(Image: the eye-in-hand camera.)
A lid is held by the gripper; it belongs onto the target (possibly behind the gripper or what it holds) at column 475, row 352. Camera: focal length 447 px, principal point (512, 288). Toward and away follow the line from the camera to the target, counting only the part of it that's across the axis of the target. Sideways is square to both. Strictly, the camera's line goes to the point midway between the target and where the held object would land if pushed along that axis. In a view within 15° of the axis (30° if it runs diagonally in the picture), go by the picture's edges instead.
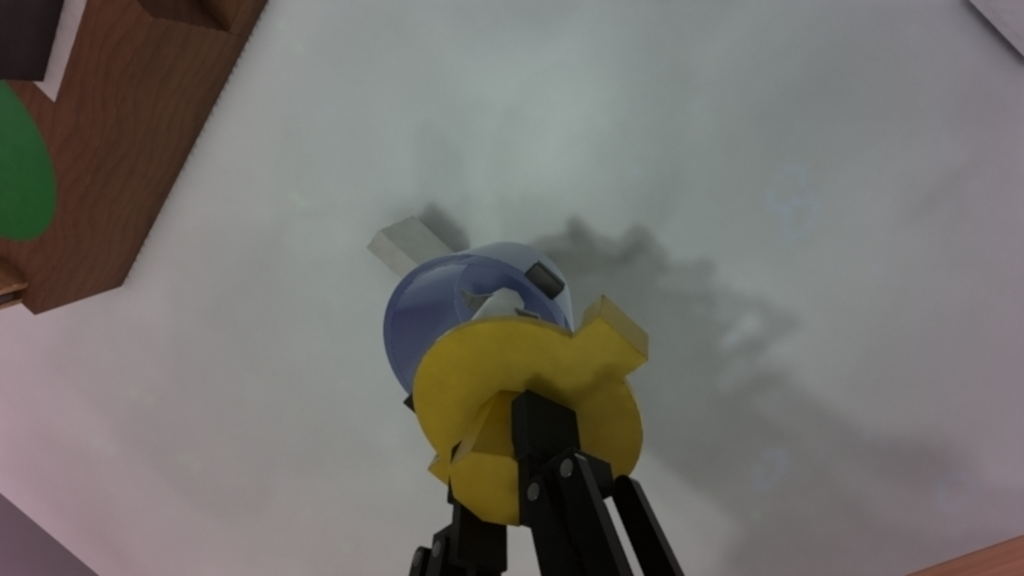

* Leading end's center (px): (529, 397)
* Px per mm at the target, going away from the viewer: 2.5
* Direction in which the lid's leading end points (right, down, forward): [0.27, -0.43, 0.86]
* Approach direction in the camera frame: [0.25, -0.35, 0.90]
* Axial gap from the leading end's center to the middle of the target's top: 7 mm
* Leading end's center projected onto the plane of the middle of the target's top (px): (534, 386)

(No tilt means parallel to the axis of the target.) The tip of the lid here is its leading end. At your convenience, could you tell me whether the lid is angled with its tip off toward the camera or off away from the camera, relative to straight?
Toward

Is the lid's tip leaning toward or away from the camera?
It's leaning toward the camera.
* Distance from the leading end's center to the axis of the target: 22 mm
